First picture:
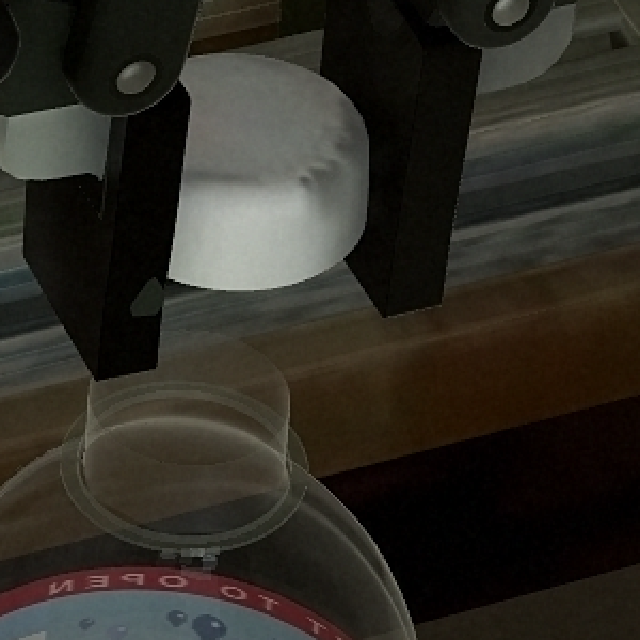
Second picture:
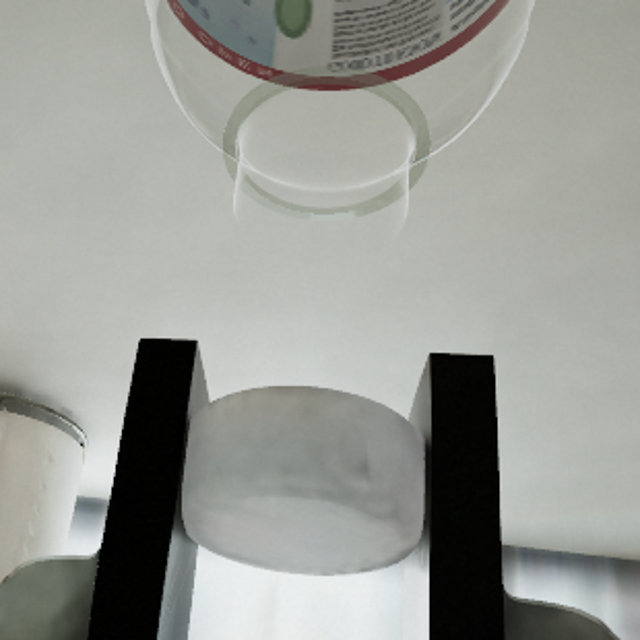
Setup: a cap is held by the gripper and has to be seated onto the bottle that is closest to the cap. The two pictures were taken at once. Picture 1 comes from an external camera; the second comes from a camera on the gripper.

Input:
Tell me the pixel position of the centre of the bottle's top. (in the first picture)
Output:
x=189, y=396
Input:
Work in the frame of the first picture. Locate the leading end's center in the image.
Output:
x=231, y=211
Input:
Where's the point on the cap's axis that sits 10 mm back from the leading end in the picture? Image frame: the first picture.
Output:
x=236, y=134
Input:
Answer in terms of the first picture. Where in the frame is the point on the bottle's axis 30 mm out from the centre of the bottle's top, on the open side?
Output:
x=205, y=187
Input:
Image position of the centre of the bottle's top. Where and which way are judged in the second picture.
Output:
x=318, y=212
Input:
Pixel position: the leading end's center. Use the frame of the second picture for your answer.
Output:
x=302, y=446
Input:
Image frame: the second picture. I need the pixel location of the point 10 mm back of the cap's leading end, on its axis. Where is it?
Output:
x=296, y=524
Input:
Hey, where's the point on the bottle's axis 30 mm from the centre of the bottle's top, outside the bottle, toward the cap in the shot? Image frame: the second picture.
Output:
x=299, y=417
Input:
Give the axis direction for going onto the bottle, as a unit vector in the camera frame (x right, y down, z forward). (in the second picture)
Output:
[0.15, -0.88, 0.44]
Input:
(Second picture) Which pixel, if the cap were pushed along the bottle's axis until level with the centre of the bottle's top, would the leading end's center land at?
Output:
x=320, y=239
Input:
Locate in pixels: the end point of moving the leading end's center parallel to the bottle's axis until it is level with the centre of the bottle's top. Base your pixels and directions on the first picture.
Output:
x=213, y=427
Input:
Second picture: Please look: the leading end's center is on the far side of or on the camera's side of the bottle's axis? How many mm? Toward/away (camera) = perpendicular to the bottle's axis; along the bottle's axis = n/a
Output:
5.7 mm to the far side
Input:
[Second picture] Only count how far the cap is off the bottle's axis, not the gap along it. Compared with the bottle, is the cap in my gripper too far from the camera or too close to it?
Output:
It's too far from the camera.
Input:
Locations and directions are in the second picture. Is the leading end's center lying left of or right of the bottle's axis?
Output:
right
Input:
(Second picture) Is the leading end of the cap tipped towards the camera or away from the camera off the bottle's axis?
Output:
away
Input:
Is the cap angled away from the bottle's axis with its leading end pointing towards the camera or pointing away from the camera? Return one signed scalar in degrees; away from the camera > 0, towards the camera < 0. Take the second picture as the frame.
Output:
3
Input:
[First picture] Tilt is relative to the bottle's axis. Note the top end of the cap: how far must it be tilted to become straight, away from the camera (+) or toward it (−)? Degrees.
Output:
-3°
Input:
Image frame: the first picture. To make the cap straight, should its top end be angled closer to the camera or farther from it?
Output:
It should be angled closer to the camera.
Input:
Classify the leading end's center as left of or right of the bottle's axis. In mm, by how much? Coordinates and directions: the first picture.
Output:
3.0 mm right
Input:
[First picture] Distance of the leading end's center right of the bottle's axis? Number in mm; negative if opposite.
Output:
3.0
